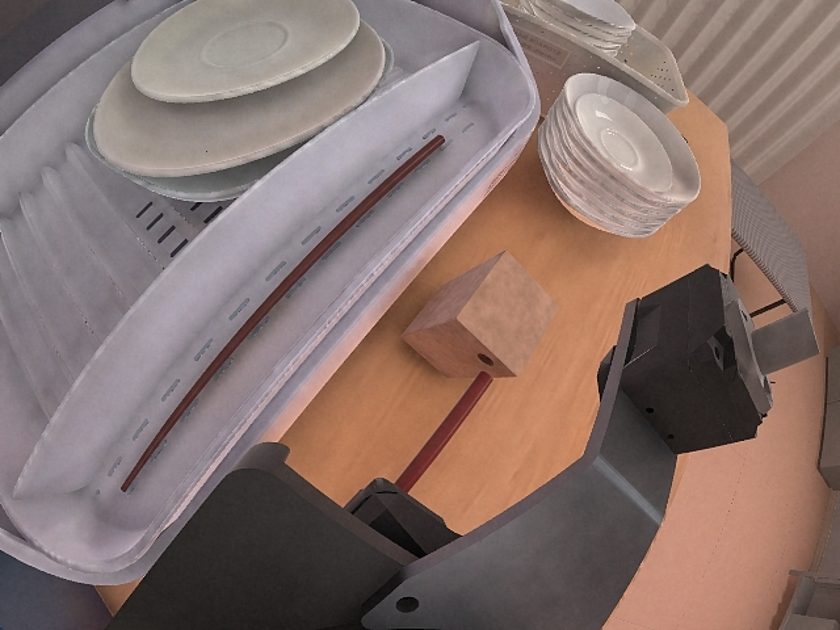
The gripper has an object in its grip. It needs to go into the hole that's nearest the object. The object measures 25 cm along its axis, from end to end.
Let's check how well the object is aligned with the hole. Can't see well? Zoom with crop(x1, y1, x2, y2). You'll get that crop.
crop(430, 320, 570, 460)
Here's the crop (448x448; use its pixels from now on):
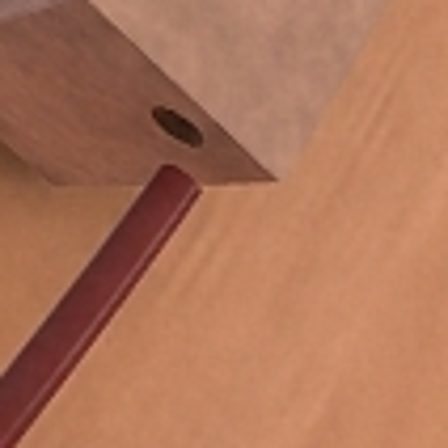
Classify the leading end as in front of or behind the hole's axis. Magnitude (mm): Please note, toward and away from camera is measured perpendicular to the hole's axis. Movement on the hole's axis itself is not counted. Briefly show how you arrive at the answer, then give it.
Leading end at (181, 179), hole at (177, 126)
Gap along the axis ≈ 4.8 mm
Pushed straight in, it lands at (201, 149)
Its miss has a component of 5.6 px away from the viewer
Scale that way ≈ 2.88 px/mm
Offset = 5.6 / 2.88 = 1.9 mm
=> Behind, 1.9 mm
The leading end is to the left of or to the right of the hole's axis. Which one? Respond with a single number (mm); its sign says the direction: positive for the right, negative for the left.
+4.1
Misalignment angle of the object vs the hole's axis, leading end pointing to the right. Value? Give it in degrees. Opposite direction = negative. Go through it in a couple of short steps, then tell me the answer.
Leading end at (181, 179)
30 mm back along its center line: (38, 371)
If it were straight, that would be at (45, 376)
The difference has a component of 8.4 px to the left
At about 8.38 px/mm, that's 8.4 / 8.38 = 1.0 mm
Its tail end leans asin(1.0 / 30) = 2° that way, so its leading end points to the right
=> +2
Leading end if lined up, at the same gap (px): (157, 157)
